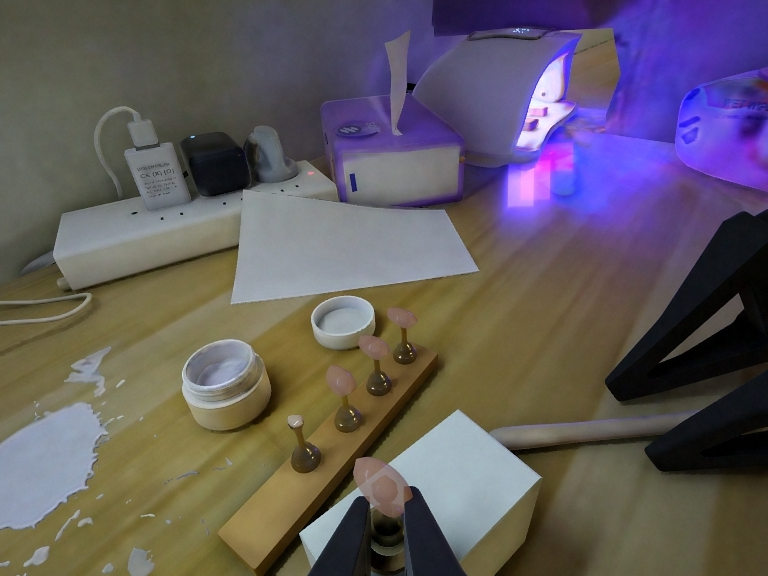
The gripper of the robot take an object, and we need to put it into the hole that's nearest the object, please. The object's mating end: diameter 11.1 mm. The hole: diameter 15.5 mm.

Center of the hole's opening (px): [387, 537]
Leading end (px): [388, 530]
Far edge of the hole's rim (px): [384, 506]
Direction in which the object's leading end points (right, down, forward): [0.04, 0.76, 0.65]
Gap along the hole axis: 3.7 mm
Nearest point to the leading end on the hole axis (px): [387, 529]
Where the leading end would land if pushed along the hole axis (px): [389, 538]

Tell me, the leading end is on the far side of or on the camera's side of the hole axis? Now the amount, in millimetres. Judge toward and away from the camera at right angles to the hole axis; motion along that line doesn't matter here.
Camera's side, 0.3 mm

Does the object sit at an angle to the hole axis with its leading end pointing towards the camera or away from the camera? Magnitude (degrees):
Away, 5.3 degrees
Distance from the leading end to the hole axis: 0.4 mm
